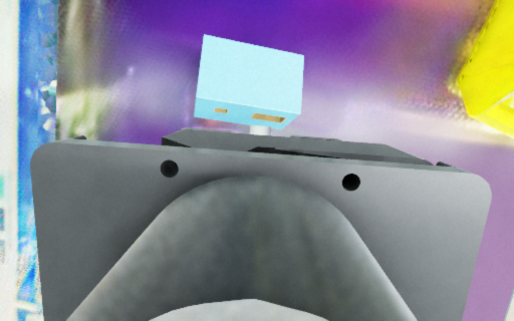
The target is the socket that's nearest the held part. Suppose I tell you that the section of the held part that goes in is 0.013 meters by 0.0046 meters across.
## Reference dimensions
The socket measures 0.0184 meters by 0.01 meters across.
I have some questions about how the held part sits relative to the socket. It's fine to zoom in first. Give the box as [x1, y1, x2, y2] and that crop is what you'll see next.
[200, 50, 310, 160]
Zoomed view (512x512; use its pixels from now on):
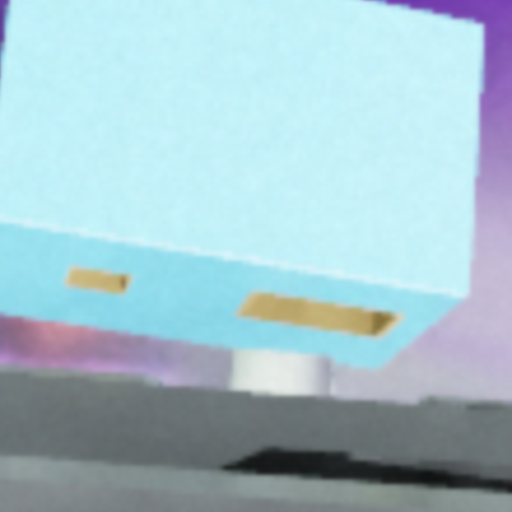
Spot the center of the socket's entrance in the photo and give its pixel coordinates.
(319, 315)
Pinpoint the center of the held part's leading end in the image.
(283, 358)
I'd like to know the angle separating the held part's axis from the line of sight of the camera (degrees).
68°
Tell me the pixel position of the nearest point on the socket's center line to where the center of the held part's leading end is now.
(315, 366)
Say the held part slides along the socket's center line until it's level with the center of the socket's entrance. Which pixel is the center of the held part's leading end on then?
(287, 307)
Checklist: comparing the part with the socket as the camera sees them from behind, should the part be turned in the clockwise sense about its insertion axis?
Yes
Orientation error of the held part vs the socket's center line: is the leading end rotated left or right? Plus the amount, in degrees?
0°
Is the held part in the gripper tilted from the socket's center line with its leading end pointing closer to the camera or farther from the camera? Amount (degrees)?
farther, 5°
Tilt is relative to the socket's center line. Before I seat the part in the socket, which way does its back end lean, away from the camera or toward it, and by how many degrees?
Toward the camera, by 5 degrees.
